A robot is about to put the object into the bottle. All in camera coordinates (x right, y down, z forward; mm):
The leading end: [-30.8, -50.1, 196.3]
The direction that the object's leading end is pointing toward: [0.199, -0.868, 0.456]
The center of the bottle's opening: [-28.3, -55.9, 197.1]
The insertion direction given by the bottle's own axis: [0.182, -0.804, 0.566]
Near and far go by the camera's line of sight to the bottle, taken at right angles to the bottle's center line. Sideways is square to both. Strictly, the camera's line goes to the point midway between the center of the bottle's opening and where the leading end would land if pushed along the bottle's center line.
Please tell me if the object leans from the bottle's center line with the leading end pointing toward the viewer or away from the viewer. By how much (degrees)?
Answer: 7 deg toward
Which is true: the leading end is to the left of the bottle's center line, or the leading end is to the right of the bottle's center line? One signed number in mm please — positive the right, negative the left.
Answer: -0.3
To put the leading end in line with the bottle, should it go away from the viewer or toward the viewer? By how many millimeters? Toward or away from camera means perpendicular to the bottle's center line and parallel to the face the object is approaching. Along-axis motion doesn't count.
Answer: 3.1 mm toward
